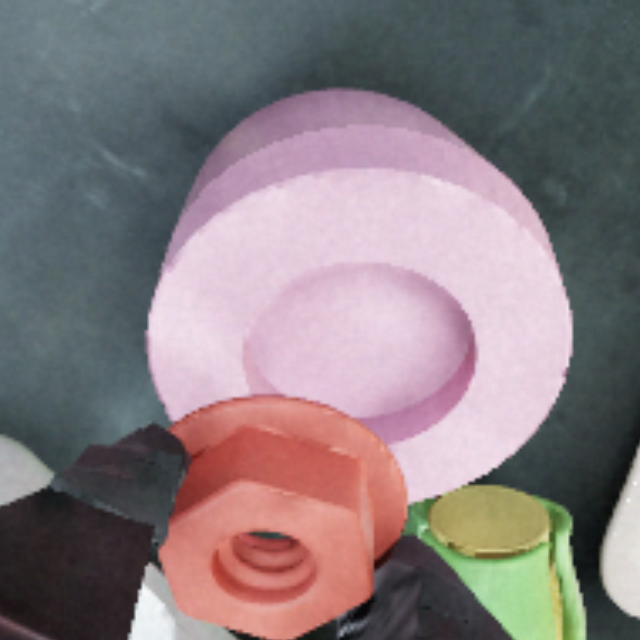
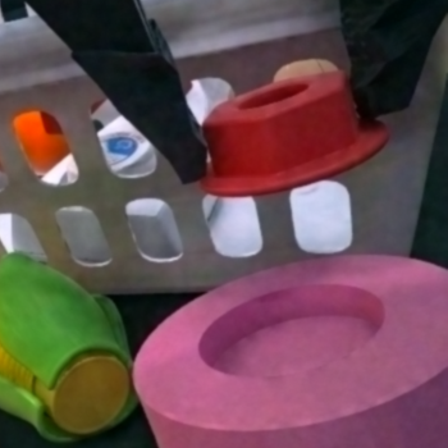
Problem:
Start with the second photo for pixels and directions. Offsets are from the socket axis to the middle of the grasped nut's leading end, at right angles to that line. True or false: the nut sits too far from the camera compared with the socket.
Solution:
True
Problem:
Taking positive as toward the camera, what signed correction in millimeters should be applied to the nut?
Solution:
+6.0 mm
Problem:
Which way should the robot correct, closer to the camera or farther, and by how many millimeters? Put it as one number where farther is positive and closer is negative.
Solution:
-6.0 mm
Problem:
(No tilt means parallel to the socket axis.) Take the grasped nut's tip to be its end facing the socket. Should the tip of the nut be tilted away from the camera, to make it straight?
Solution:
No
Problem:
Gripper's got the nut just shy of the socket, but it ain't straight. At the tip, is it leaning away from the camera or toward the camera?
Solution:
Away
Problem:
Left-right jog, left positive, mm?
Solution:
9.5 mm
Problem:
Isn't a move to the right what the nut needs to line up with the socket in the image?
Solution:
No
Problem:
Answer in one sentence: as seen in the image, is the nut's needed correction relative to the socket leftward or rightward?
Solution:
Its needed correction is leftward.
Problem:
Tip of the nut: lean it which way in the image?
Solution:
Right
